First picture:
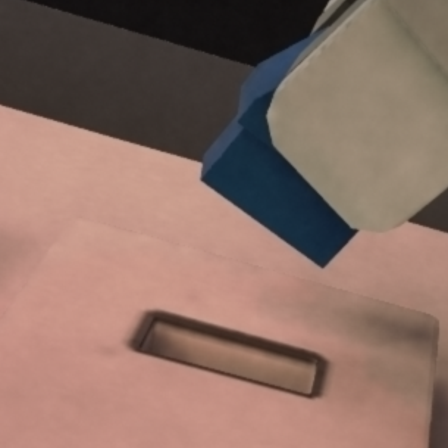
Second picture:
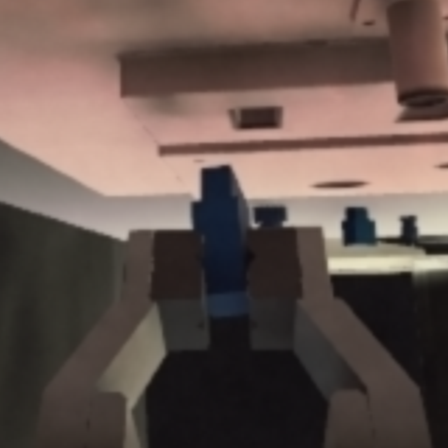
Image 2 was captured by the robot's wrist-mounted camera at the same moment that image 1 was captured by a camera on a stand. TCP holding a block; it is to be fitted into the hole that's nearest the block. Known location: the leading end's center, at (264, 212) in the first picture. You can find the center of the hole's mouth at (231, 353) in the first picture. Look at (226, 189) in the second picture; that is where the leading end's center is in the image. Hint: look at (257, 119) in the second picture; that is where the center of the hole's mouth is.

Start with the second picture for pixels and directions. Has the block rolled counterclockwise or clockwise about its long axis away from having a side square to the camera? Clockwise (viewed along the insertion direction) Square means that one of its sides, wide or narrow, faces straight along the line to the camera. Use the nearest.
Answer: Counterclockwise
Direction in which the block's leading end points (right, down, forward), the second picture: [0.02, -0.75, 0.66]
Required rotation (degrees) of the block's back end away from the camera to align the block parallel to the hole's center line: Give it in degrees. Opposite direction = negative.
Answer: +26
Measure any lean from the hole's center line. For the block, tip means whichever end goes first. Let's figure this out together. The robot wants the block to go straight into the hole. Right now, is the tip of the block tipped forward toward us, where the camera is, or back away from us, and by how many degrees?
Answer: Back away from us, 26 degrees.
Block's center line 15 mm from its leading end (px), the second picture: (227, 253)
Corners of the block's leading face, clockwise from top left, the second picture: (200, 168), (230, 163), (250, 209), (222, 213)
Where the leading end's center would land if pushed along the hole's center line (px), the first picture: (238, 325)
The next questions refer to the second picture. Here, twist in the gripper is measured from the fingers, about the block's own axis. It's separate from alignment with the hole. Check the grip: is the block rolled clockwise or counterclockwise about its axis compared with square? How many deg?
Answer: 12° counterclockwise
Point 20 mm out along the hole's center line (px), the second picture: (262, 213)
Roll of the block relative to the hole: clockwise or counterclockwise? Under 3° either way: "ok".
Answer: Counterclockwise
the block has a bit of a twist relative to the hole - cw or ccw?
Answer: ccw
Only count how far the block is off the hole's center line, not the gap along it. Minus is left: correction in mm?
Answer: 7.3 mm
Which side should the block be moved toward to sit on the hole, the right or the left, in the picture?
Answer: right
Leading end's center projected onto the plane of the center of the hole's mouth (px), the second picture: (223, 121)
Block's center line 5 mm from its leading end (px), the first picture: (291, 182)
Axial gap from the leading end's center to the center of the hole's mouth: 14.8 mm
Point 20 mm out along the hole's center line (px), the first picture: (267, 195)
